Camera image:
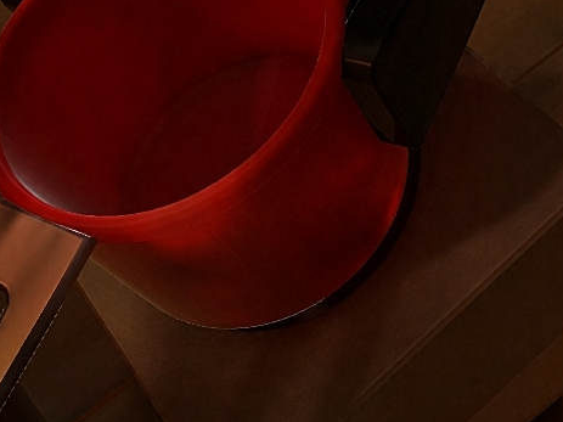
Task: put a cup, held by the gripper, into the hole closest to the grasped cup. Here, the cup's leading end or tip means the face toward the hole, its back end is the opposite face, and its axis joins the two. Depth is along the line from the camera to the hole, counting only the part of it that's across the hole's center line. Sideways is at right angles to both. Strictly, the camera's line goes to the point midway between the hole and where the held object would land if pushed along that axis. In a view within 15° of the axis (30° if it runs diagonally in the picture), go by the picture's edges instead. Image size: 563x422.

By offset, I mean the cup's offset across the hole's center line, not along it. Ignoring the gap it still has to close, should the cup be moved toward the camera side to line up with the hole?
No
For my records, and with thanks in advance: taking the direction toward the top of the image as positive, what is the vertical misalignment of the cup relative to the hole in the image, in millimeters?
-1.7 mm
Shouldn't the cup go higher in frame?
Yes
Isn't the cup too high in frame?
No
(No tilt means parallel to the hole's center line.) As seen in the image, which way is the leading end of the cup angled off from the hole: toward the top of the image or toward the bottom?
bottom
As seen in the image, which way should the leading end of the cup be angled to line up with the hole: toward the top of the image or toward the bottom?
top
